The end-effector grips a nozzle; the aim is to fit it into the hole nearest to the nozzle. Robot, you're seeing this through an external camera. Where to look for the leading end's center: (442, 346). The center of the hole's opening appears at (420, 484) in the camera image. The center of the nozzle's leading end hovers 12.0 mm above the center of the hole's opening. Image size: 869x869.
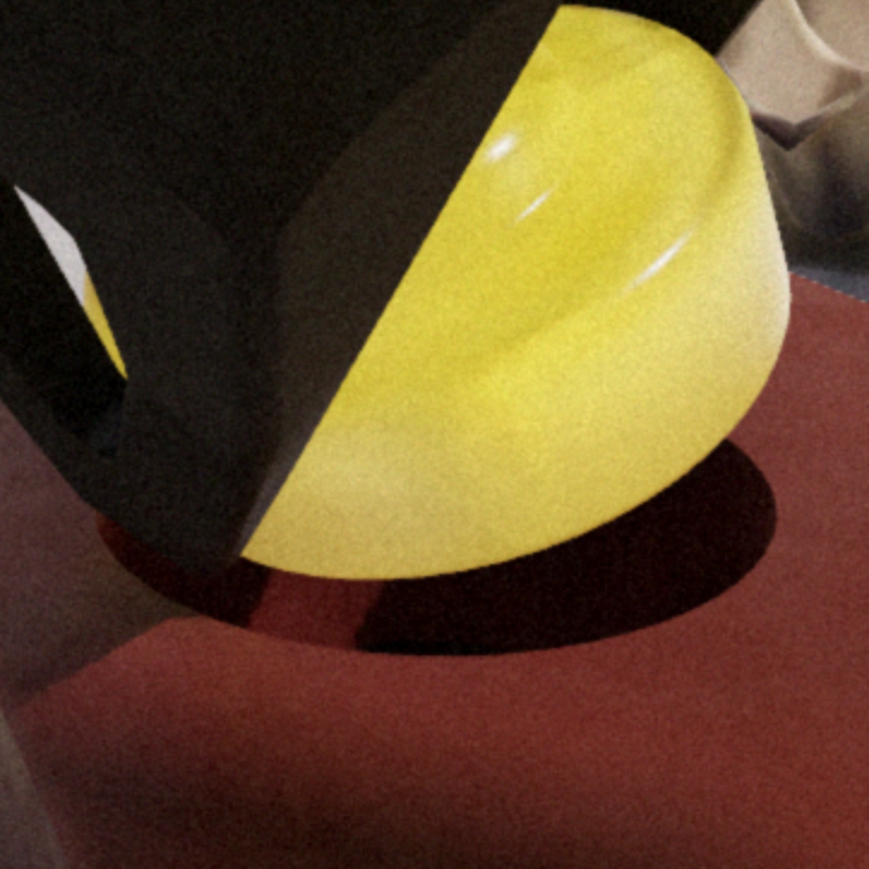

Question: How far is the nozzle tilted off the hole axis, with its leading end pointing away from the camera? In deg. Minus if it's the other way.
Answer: 16
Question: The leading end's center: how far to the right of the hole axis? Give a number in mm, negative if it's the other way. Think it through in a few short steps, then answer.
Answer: Leading end at (442, 346), hole at (420, 484)
Gap along the axis ≈ 12.0 mm
Pushed straight in, it lands at (443, 477)
Its miss has a component of 23.1 px to the right
Scale that way ≈ 11.8 px/mm
Offset = 23.1 / 11.8 = 2.0 mm
=> 2.0
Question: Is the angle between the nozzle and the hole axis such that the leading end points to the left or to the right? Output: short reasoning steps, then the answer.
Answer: Leading end at (442, 346)
10 mm back along its center line: (408, 250)
If it were straight, that would be at (442, 230)
The difference has a component of 33.5 px to the left
At about 12.65 px/mm, that's 33.5 / 12.65 = 2.6 mm
Its top leans asin(2.6 / 10) = 15° that way, so its leading end points to the right
=> Right
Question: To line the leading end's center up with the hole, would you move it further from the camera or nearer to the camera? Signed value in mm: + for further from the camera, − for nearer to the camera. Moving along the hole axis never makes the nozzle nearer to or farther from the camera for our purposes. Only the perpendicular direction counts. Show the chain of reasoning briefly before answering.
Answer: Leading end at (442, 346), hole at (420, 484)
Gap along the axis ≈ 12.0 mm
Pushed straight in, it lands at (443, 477)
Its miss has a component of 6.8 px further from the camera
Scale that way ≈ 4.77 px/mm
Offset = 6.8 / 4.77 = 1.4 mm
=> -1.4
